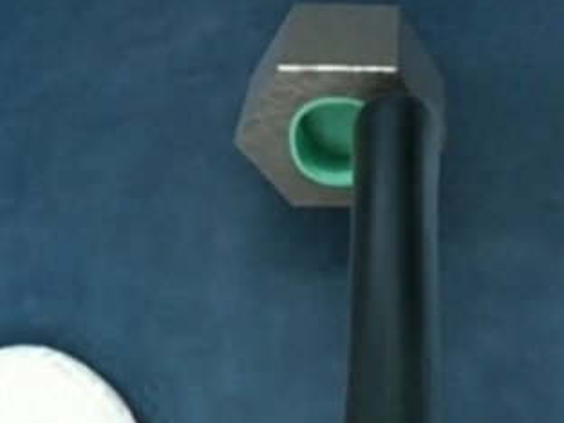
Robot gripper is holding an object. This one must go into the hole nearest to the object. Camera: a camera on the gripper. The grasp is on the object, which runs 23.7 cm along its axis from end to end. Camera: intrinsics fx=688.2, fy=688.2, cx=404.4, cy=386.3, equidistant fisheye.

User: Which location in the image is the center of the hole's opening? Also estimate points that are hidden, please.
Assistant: (339, 143)
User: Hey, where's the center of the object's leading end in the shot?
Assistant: (395, 126)
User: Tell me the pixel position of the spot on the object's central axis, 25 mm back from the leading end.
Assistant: (394, 204)
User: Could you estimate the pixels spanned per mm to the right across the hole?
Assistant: 4.1
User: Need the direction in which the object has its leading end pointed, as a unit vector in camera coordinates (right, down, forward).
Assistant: [0.00, -0.89, 0.46]
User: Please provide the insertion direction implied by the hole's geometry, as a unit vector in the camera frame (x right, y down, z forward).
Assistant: [0.01, -0.87, 0.49]
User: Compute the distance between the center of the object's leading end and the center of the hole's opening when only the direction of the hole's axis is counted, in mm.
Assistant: 4.3
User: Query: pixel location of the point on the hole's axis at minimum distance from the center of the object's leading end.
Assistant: (337, 155)
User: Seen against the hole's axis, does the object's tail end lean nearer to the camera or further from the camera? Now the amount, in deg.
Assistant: 2 deg further
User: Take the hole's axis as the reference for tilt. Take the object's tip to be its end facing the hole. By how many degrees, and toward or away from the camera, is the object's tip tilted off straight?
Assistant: 2 degrees, toward the camera.
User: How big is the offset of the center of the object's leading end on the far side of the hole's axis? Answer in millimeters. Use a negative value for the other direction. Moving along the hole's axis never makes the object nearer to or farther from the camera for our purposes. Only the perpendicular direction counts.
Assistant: -10.1
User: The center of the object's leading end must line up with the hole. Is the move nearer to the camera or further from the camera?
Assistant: further
